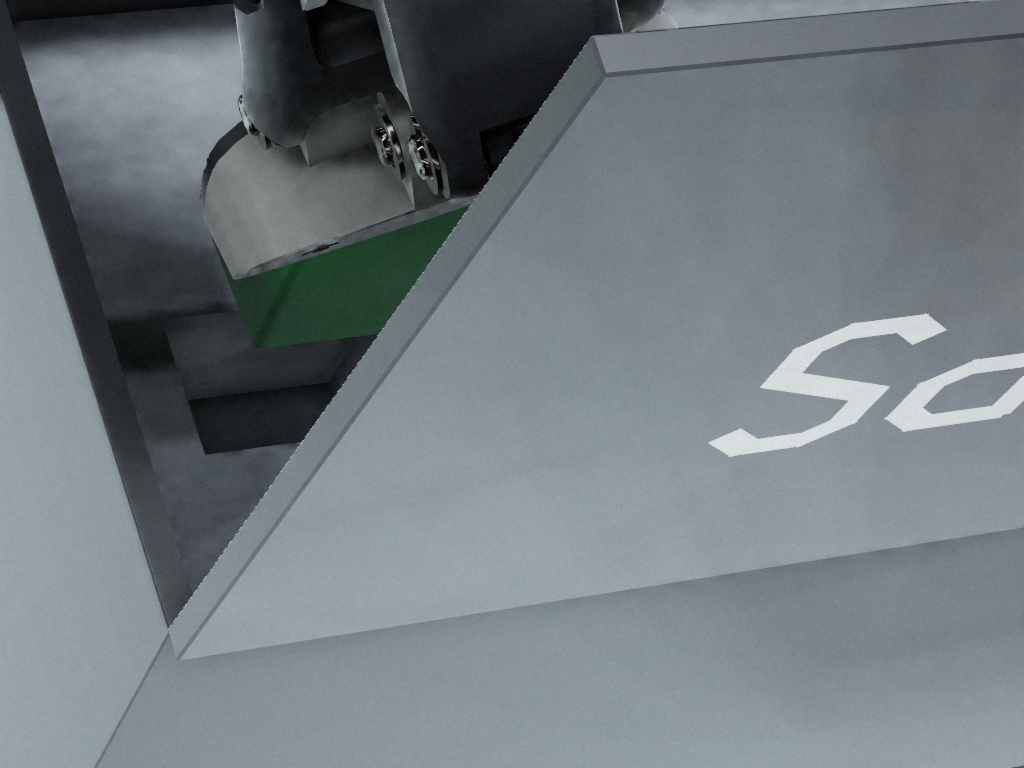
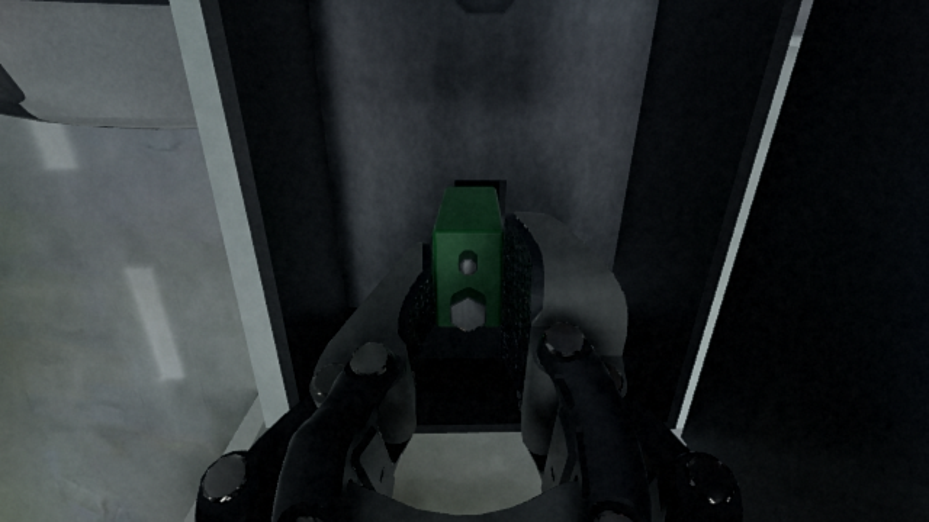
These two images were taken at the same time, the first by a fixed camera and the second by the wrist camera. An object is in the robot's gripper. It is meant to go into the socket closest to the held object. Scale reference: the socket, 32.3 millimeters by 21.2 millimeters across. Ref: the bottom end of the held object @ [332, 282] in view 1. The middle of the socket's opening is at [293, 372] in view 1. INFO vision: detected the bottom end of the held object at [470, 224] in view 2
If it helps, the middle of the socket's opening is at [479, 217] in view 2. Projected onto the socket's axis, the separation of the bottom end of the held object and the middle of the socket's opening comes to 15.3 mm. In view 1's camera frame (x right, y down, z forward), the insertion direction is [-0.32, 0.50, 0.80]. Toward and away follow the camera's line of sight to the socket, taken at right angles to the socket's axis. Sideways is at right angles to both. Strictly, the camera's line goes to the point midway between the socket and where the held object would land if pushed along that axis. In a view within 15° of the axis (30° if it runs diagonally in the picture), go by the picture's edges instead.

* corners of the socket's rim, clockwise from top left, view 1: [159, 318], [378, 292], [425, 425], [204, 455]
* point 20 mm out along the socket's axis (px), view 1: [335, 295]
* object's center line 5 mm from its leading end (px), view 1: [343, 260]
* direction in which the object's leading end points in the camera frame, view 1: [-0.32, 0.55, 0.77]
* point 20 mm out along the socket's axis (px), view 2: [483, 235]
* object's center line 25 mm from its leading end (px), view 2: [469, 248]
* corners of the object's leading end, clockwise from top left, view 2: [444, 186], [496, 185], [494, 260], [446, 260]
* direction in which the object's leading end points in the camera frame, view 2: [0.02, -0.40, 0.92]
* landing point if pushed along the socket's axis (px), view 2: [468, 212]
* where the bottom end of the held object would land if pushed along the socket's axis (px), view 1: [300, 341]

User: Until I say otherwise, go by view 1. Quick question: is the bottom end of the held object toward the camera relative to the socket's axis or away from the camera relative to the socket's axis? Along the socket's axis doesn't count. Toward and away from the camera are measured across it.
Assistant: away

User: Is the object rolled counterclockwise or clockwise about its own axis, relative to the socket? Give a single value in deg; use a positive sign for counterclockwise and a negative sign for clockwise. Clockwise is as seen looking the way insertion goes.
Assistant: 1

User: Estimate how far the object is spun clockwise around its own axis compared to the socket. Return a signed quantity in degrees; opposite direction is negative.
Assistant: -1

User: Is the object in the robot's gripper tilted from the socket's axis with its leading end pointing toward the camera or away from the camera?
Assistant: toward

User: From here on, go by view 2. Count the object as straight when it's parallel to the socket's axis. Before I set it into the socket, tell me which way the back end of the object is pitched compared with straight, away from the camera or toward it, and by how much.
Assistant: Toward the camera by 2°

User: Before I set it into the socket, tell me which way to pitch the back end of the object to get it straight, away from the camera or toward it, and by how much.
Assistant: Away from the camera by 2°
